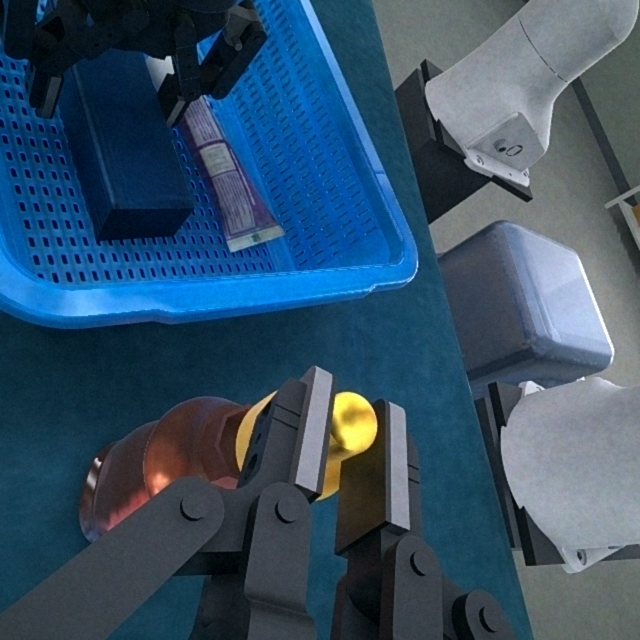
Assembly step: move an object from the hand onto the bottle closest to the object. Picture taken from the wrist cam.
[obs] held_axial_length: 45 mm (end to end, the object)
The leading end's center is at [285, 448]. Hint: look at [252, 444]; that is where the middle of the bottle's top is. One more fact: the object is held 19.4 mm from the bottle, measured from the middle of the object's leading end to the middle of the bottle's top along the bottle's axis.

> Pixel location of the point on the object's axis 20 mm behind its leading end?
[311, 438]

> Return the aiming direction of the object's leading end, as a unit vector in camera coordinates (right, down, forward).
[-0.45, 0.37, 0.81]

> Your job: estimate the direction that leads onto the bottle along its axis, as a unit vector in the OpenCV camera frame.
[-0.59, 0.39, 0.71]

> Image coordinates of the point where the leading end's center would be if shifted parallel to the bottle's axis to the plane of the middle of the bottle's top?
[256, 460]

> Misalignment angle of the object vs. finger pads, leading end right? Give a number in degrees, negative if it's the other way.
-1

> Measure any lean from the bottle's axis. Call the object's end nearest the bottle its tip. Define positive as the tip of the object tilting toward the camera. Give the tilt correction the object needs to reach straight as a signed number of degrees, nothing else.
10

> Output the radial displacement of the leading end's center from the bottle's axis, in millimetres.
5.7 mm
